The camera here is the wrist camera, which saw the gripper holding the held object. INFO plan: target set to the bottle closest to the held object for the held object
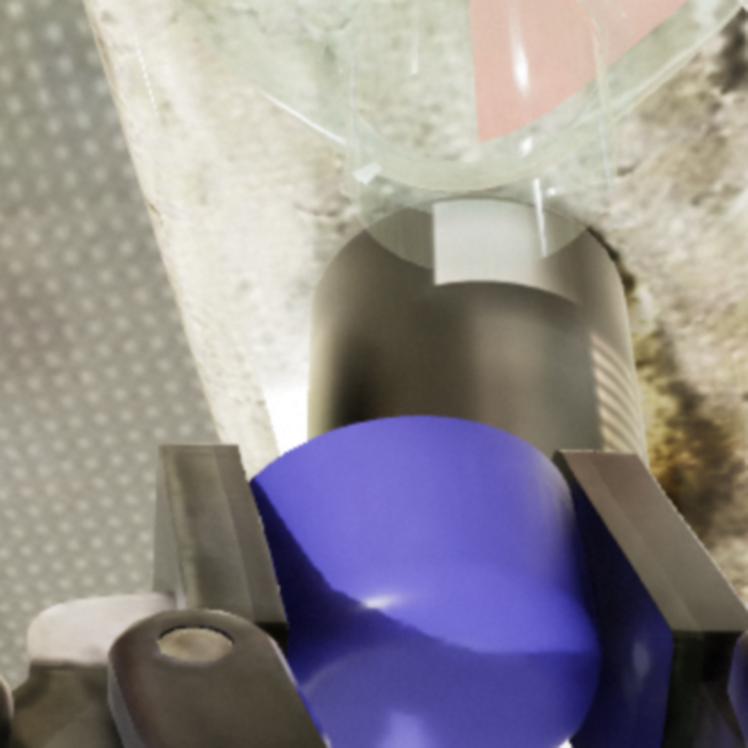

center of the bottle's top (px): [479, 170]
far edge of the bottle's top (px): [481, 275]
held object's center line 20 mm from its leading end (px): [424, 718]
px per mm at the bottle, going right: 10.7
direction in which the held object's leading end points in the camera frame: [0.00, -0.74, 0.67]
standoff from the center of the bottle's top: 33.5 mm
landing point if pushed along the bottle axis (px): [393, 296]
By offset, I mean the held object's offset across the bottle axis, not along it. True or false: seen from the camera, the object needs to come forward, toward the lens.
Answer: True
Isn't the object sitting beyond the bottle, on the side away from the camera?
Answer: Yes
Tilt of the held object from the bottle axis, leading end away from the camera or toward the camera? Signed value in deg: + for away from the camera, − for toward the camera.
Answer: -3
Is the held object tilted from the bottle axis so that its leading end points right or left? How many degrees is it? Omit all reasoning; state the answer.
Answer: left, 6 degrees
